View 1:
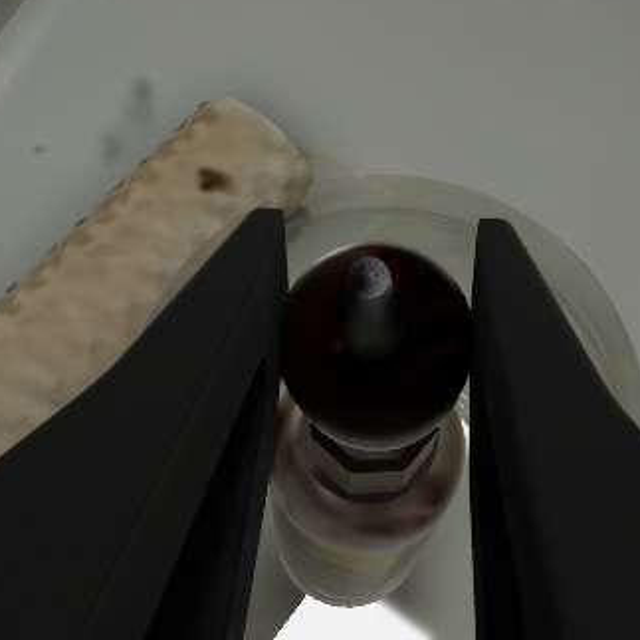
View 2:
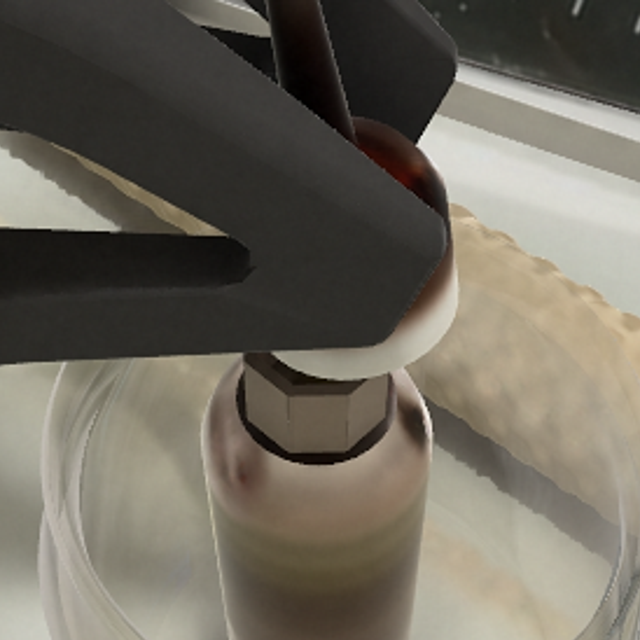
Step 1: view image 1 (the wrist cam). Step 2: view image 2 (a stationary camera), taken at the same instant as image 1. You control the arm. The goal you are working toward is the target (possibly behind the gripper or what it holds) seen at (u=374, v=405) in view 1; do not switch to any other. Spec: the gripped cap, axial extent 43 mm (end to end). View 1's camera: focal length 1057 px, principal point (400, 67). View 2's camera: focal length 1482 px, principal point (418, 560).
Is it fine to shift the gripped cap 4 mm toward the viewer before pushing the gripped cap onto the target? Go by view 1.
No. Swing the gripped cap's rear end 2 deg to the right and 11 deg away from the viewer, pivoting on its lower end. Then make that move, and slide it straight on.
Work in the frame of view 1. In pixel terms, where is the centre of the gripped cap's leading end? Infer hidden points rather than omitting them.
(377, 357)
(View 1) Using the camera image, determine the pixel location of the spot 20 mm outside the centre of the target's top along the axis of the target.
(383, 347)
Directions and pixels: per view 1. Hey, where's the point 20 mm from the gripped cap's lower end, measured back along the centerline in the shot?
(373, 327)
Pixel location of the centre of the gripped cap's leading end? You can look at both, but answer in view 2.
(357, 308)
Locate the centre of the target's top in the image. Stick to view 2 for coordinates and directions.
(316, 336)
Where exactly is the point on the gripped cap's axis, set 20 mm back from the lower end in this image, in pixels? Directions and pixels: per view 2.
(324, 152)
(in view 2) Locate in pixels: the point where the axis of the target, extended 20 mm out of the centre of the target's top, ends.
(318, 199)
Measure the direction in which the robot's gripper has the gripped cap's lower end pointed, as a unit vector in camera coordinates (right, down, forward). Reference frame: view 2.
[0.11, 0.54, 0.84]
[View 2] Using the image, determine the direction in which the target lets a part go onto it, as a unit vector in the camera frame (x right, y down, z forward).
[-0.07, 0.48, 0.87]
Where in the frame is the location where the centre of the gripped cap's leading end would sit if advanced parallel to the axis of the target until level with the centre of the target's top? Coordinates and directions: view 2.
(355, 339)
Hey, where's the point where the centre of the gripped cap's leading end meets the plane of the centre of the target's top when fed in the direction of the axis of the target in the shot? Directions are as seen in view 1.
(375, 371)
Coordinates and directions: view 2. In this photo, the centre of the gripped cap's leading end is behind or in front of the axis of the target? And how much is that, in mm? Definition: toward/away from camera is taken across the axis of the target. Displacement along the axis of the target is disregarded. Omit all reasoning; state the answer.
0 mm
